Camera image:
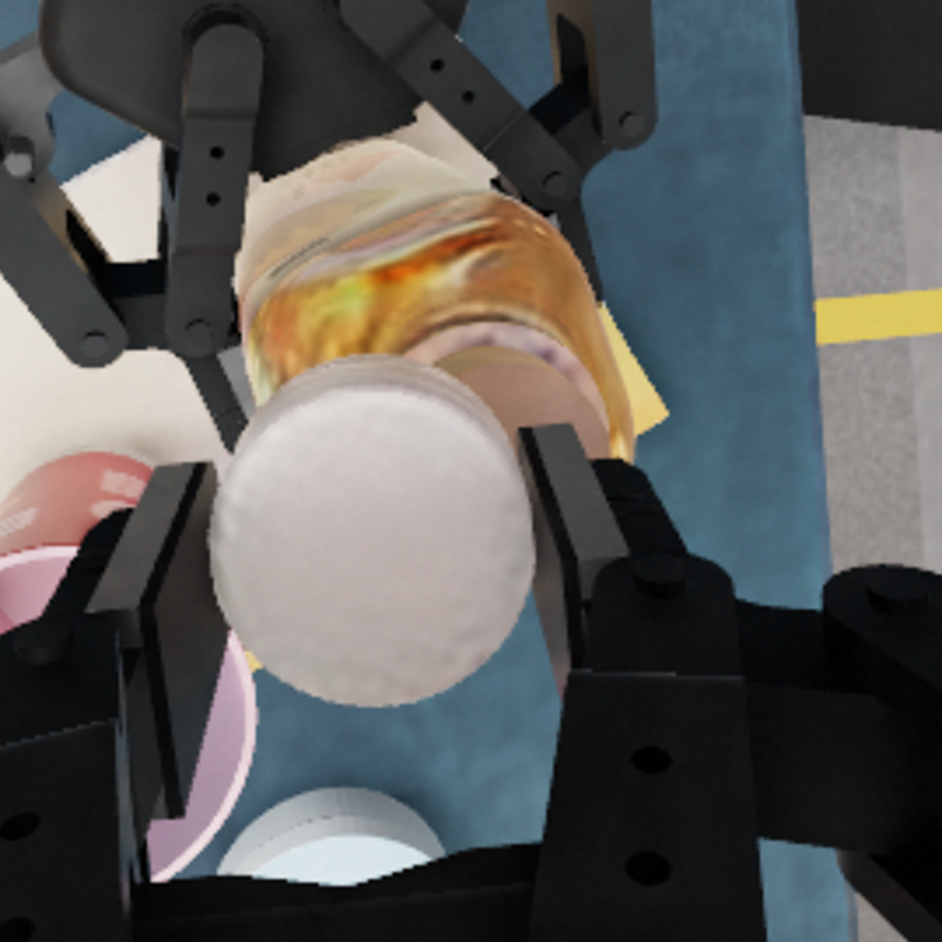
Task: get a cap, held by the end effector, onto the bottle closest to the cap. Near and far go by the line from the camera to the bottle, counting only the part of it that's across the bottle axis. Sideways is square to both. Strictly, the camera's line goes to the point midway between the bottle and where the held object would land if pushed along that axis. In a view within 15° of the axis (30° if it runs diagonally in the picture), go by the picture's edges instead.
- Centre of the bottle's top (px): (503, 478)
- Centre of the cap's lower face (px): (374, 499)
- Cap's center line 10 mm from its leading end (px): (372, 528)
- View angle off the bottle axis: 25 degrees
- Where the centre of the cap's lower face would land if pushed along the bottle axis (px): (368, 483)
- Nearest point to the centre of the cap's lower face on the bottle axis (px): (513, 493)

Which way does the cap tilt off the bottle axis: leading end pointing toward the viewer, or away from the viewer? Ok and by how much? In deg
5 degrees away

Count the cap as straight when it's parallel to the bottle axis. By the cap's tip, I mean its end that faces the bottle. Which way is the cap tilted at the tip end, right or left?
Right

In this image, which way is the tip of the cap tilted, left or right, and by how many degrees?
Right, 7 degrees

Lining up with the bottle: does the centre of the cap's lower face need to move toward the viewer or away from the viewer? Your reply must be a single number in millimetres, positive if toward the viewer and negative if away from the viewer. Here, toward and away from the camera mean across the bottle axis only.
-8.6

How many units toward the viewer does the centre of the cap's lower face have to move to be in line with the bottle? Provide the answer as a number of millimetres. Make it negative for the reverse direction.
-8.6
